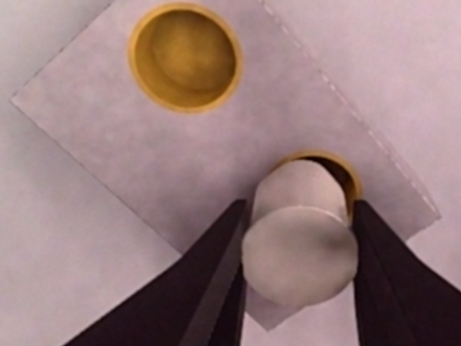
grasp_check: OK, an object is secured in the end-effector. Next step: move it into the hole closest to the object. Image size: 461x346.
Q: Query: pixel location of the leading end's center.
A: (299, 200)
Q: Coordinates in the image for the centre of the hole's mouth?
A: (312, 196)
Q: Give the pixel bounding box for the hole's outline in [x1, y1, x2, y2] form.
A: [267, 155, 356, 233]
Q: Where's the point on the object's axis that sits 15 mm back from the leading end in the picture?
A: (299, 231)
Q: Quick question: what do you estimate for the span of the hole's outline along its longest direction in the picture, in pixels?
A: 89 px
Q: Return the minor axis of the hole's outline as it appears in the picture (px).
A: 77 px
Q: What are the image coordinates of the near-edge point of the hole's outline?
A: (311, 155)
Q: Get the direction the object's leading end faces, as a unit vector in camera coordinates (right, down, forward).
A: [-0.02, -0.36, 0.93]
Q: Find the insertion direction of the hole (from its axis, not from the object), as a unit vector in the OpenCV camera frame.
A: [-0.03, -0.37, 0.93]
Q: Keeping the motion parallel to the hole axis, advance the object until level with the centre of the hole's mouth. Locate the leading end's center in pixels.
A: (299, 196)
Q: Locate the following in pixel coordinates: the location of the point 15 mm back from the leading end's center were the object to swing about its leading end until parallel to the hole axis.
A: (300, 232)
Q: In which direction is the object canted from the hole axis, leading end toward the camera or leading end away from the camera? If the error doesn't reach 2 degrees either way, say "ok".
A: ok
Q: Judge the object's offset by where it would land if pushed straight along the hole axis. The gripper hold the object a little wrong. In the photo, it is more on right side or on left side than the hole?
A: Left side
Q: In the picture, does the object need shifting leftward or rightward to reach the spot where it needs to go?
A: It needs shifting rightward.
